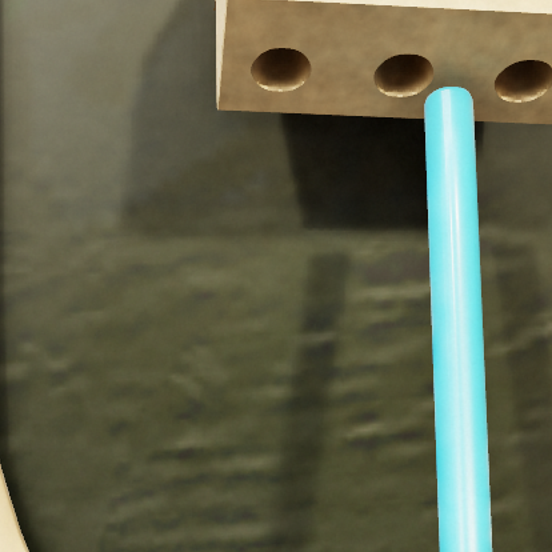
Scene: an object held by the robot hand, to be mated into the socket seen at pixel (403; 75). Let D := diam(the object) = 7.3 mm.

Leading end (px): (448,97)
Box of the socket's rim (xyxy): [373, 53, 434, 96]
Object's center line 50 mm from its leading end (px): (460,412)
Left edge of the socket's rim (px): (373,80)
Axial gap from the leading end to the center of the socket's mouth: 2 mm
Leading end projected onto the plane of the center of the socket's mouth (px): (447,85)
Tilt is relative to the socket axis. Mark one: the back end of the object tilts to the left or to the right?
left
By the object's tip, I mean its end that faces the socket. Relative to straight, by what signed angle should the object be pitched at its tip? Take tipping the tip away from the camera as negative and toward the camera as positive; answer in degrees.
-6°
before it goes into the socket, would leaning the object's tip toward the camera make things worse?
yes
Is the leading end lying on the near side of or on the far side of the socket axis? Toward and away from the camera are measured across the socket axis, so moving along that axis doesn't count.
Far side
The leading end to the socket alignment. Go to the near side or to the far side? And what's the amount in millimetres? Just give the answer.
Near side, 3 mm
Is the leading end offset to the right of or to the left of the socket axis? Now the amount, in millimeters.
Right, 6 mm
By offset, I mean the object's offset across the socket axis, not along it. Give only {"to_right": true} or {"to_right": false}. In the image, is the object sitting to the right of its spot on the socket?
{"to_right": true}
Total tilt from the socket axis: 6°
